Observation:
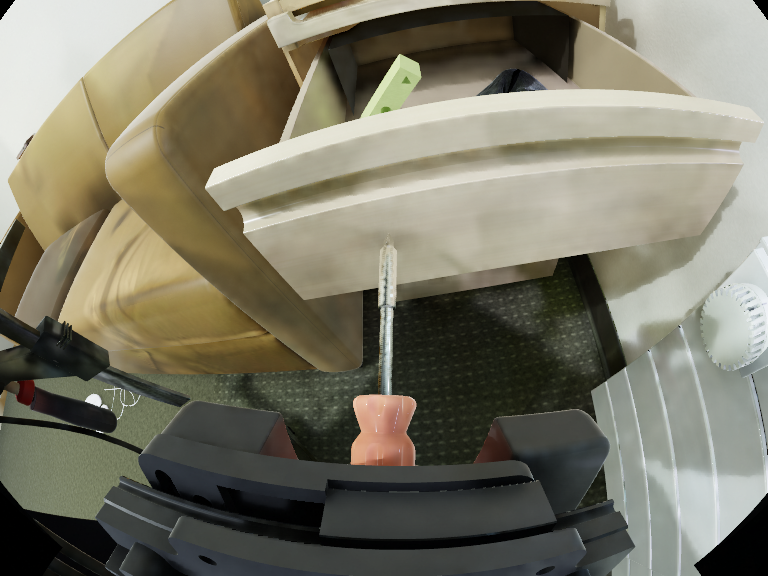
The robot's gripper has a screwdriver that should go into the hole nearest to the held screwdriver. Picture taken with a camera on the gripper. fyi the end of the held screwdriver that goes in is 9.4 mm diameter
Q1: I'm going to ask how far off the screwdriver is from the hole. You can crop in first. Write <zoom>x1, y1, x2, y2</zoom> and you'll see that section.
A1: <zoom>230, 60, 520, 350</zoom>
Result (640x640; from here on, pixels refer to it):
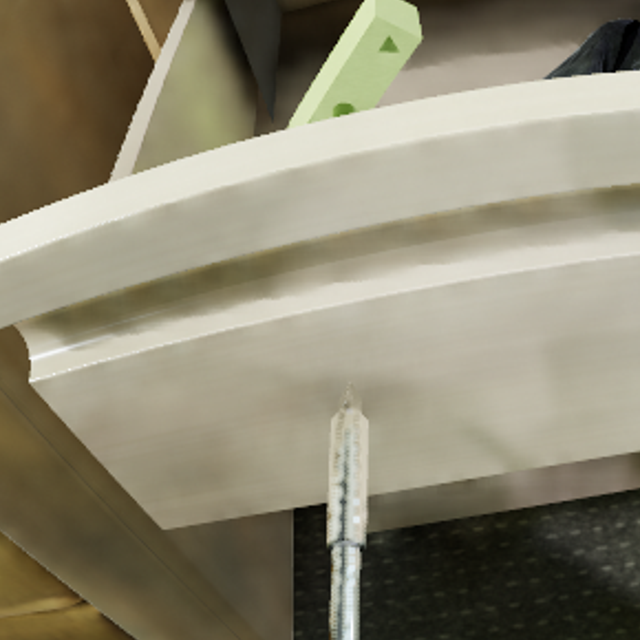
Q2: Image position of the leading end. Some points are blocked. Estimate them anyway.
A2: [350, 384]
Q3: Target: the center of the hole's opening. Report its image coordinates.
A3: [344, 113]
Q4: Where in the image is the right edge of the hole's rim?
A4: [356, 113]
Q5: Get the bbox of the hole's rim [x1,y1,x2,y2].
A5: [331, 102, 356, 123]
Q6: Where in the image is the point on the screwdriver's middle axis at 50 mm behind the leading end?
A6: [346, 563]
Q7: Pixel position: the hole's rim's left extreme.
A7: [331, 112]
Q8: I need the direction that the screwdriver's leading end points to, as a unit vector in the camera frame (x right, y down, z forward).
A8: [0.03, -0.91, 0.41]
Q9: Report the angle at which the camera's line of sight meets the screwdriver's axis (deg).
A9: 56 degrees
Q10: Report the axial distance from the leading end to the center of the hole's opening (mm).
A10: 149.9 mm
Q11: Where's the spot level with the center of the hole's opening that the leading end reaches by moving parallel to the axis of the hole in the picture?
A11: [356, 112]
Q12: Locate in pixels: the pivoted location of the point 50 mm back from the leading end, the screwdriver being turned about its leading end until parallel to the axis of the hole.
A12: [346, 554]
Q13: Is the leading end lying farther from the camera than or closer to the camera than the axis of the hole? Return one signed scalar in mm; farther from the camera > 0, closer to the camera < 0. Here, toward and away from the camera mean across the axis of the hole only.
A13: -0.4
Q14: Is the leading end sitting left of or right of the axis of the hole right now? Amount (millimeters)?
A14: Right, 5.1 mm
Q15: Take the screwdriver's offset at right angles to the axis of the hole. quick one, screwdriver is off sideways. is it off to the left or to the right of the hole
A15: to the right
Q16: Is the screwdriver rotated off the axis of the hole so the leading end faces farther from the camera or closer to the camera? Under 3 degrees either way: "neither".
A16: Closer
